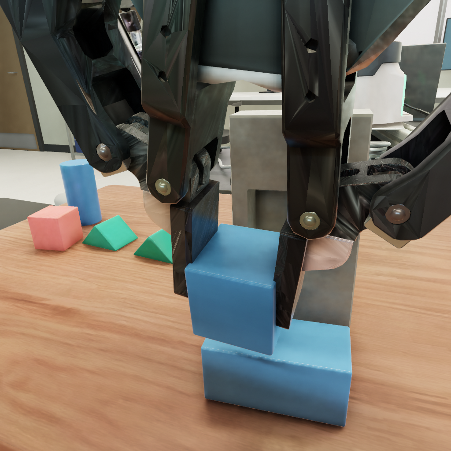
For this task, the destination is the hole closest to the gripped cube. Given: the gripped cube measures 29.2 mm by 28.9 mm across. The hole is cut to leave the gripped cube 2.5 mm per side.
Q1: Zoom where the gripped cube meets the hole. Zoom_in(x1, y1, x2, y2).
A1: zoom_in(180, 140, 400, 360)
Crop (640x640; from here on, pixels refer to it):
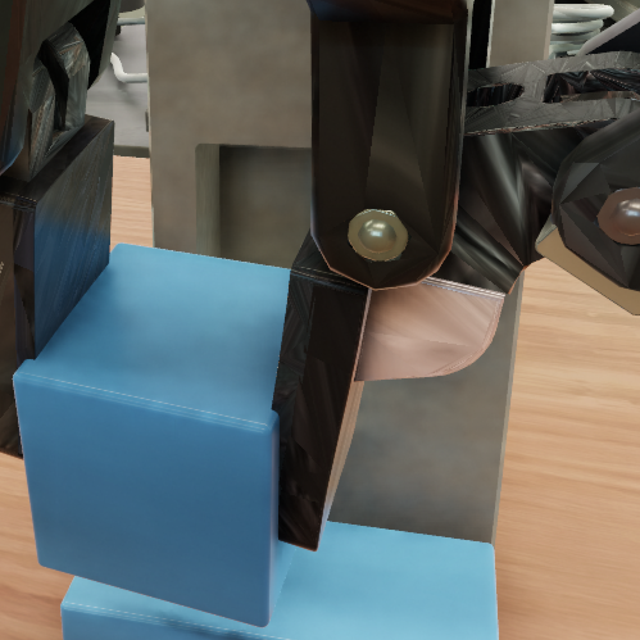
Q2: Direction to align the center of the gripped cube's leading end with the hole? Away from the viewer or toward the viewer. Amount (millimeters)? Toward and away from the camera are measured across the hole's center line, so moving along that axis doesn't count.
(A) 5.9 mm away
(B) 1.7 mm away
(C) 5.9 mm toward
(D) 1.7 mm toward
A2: D
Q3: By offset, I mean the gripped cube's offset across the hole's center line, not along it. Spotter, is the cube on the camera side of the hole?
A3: No
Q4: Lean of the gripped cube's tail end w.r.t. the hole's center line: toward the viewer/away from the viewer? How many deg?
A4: away, 9.7°
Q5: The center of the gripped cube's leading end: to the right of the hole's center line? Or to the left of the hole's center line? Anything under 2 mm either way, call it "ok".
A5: left
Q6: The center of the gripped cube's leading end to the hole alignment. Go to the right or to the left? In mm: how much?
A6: right, 4.4 mm
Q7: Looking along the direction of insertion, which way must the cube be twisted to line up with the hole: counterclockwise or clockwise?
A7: counterclockwise
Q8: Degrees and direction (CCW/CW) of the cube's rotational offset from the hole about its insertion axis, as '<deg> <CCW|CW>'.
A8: 2.0 CW
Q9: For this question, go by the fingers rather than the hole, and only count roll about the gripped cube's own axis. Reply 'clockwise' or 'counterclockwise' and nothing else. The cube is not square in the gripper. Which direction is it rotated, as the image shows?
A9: counterclockwise
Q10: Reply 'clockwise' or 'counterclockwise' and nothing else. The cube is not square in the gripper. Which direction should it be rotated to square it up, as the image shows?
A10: clockwise
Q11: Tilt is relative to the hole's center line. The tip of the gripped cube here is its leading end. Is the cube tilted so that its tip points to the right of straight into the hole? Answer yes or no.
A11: yes
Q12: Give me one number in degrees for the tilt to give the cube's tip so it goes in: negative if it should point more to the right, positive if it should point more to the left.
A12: +3.0°
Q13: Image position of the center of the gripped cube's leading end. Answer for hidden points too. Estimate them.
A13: (225, 350)
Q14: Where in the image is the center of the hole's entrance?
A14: (300, 250)
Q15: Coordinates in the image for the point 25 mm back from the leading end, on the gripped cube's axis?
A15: (156, 476)
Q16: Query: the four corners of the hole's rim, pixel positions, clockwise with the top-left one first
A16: (194, 142), (417, 152), (403, 356), (198, 336)
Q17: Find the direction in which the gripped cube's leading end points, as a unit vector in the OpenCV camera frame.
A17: [0.38, -0.49, 0.79]
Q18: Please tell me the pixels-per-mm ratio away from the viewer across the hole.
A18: 5.8
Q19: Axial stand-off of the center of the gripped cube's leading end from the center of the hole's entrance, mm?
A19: 35.8 mm
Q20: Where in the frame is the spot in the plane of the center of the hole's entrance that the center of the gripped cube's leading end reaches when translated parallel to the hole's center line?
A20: (271, 249)
